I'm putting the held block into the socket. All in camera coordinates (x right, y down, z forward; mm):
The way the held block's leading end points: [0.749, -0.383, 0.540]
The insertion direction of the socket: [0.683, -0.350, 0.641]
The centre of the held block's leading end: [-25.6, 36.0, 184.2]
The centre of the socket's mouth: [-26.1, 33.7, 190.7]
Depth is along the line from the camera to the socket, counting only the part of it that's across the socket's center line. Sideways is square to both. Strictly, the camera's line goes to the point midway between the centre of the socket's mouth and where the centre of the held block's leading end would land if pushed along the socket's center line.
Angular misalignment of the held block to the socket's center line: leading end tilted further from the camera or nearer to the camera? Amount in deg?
7.1° nearer
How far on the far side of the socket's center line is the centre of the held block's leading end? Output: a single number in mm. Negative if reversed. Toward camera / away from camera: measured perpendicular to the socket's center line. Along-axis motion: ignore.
-4
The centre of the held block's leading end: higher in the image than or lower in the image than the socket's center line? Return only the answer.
Lower
